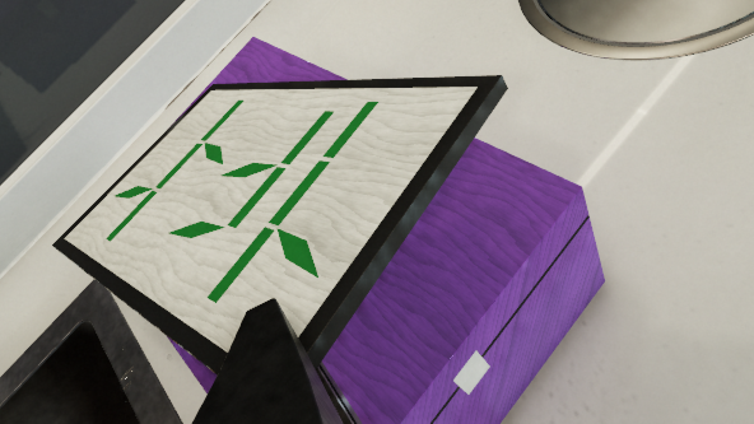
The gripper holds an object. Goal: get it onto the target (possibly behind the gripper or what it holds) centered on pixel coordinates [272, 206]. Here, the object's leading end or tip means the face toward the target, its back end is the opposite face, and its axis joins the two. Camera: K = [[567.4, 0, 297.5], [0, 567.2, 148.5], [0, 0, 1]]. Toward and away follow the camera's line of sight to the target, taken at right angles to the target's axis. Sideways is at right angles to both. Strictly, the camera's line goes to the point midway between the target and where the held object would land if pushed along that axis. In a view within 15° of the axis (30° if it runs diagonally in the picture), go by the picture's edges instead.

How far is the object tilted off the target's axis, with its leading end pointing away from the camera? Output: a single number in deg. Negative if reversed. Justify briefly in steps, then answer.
If it were straight, the object would be seen about 47° from end-on
It's seen about 63° from end-on
Its back end leans 63 - 47 = 16° farther from the camera, so its leading end points closer to the camera
Answer: -16

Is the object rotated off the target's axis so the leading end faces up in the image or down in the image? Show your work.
Leading end at (236, 188)
10 mm back along its center line: (222, 171)
If it were straight, that would be at (223, 175)
The difference has a component of 2.8 px up in the image
At about 2.47 px/mm, that's 2.8 / 2.47 = 1.1 mm
Its back end leans asin(1.1 / 10) = 6° that way, so its leading end points down in the image
Answer: Down

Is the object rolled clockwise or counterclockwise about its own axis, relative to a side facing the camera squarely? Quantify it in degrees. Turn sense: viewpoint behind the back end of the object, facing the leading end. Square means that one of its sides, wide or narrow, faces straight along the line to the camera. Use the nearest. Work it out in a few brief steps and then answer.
Across its leading end, its midline runs from (131, 308) to (322, 90)
Square to the camera, that would run from (118, 287) to (347, 94)
So it's rolled about 18° counterclockwise
Answer: 18 degrees counterclockwise

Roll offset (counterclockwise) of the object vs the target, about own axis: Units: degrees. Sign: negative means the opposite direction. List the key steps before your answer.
Across its leading end, its midline runs from (131, 308) to (322, 90)
Matched to the target, that would run from (121, 295) to (340, 92)
So it's rolled about 12° counterclockwise
Answer: 12

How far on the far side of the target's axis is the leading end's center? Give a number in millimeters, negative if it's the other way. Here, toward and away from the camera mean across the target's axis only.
-17.0

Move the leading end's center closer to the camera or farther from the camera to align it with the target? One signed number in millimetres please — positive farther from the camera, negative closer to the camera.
17.0
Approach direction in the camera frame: [0.47, 0.54, 0.70]
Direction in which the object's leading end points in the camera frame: [0.52, 0.71, 0.47]
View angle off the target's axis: 43 degrees

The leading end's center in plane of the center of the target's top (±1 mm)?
No
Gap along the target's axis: 41.4 mm
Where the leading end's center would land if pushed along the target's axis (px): (285, 231)
